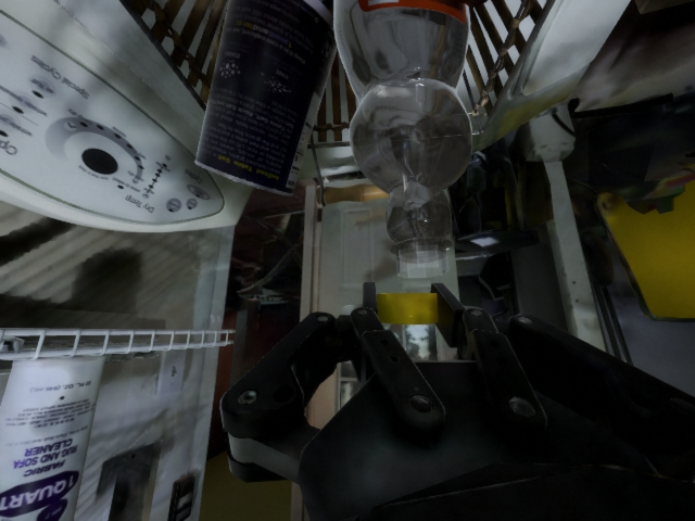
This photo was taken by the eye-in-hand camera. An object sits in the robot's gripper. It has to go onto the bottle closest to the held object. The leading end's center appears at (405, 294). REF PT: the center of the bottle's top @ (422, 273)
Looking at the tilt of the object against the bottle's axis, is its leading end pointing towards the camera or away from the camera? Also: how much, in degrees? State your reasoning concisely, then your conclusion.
If it were straight, the object would be seen about 82° from end-on
It's seen about 88° from end-on
Its tail end leans 88 - 82 = 6° away from the camera, so its leading end points towards the camera
Answer: 6 degrees towards
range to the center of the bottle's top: 15.8 cm
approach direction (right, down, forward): [0.00, -0.96, 0.27]
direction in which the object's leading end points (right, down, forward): [0.00, -0.99, 0.16]
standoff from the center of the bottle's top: 10.7 mm
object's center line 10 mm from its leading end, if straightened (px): (406, 311)
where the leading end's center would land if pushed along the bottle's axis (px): (404, 276)
